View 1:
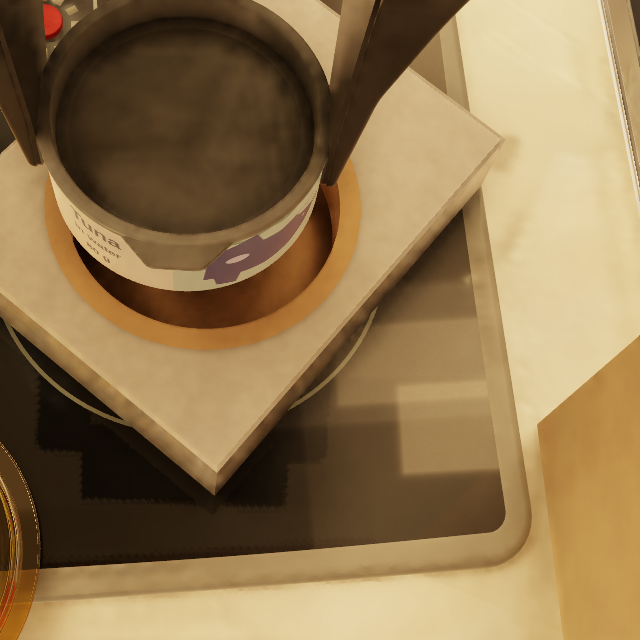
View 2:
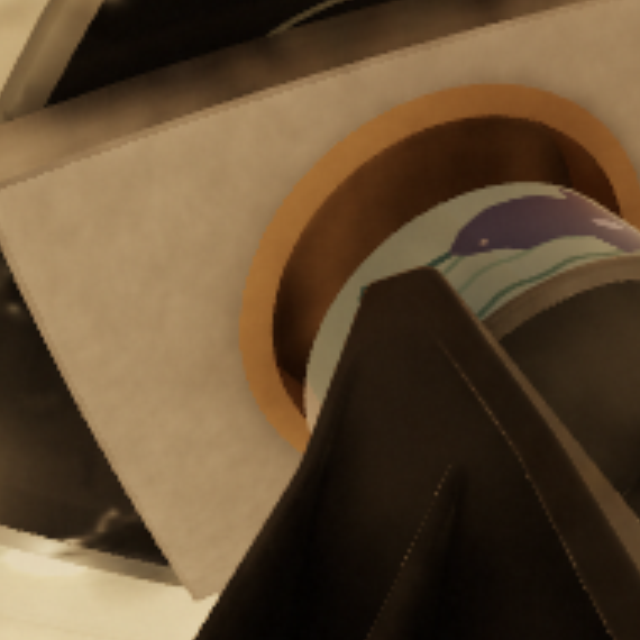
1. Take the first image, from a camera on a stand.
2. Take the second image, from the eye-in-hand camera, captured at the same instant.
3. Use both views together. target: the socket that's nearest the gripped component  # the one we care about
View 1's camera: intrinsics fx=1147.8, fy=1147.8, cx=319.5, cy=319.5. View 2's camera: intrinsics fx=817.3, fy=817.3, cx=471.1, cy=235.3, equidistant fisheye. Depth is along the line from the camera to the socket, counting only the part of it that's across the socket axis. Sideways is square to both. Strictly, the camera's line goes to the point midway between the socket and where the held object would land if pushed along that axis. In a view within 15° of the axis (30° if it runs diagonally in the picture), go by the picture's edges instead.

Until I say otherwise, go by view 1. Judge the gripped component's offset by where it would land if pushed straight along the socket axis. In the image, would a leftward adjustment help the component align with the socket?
No
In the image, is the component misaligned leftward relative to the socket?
Yes
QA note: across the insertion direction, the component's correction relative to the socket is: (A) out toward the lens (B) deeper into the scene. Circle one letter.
A
